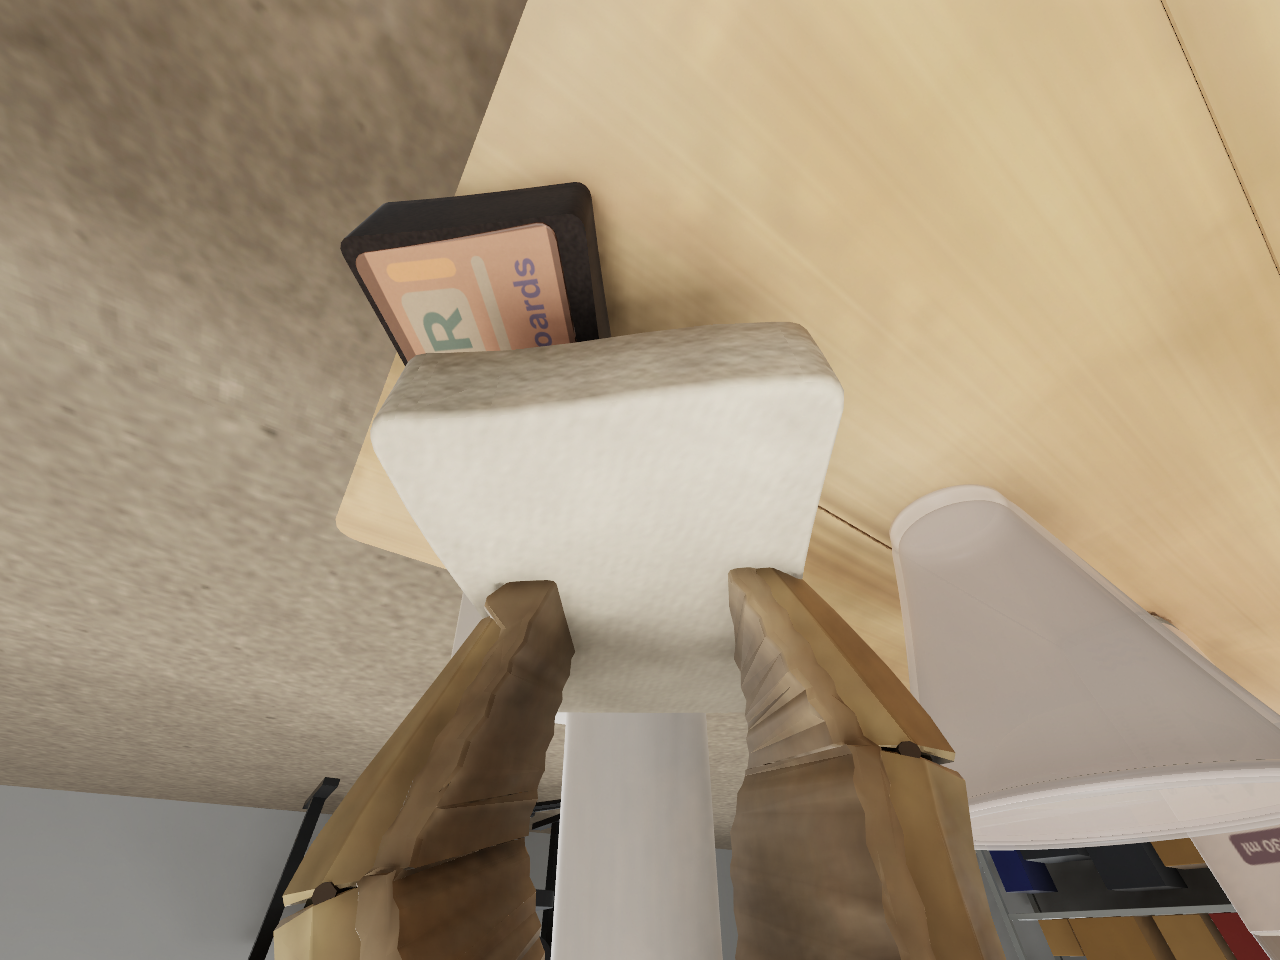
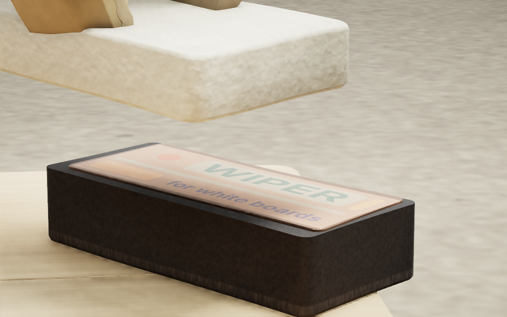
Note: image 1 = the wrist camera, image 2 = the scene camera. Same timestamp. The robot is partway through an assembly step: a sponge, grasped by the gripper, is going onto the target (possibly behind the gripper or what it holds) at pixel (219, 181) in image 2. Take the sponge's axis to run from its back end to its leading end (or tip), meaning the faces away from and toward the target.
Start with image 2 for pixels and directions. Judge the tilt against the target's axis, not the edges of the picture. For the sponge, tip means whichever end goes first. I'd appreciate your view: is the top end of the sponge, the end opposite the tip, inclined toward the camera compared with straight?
Yes
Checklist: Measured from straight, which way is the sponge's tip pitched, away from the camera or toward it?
The tip is pitched 3° away from the camera.
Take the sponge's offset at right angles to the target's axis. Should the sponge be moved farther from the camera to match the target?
Yes
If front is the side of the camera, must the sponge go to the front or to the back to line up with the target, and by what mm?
To the back, 24 mm.
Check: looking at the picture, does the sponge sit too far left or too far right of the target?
Too far left
